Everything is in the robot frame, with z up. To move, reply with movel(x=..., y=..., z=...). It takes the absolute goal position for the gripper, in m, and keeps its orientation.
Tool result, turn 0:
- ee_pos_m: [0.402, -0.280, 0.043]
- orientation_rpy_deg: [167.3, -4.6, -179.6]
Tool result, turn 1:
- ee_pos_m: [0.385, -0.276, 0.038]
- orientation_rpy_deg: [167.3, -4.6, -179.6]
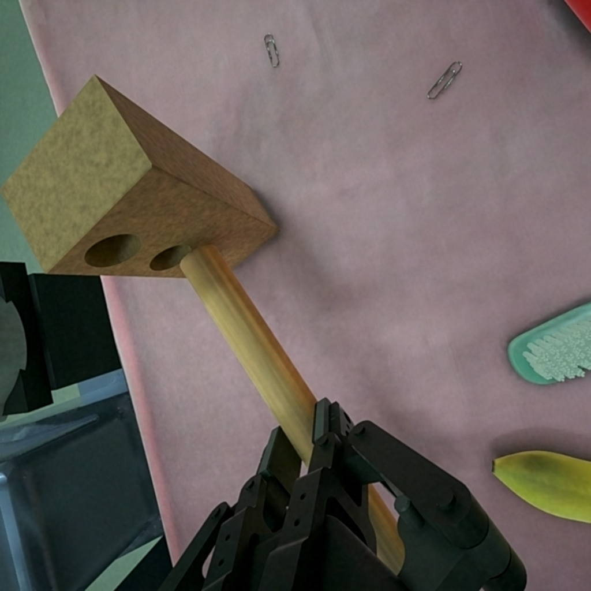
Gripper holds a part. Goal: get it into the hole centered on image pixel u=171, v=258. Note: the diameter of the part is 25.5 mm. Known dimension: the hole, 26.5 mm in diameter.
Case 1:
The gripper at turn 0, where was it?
[0.402, -0.280, 0.043]
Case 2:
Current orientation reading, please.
[167.3, -4.6, -179.6]
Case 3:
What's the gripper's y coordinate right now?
-0.276
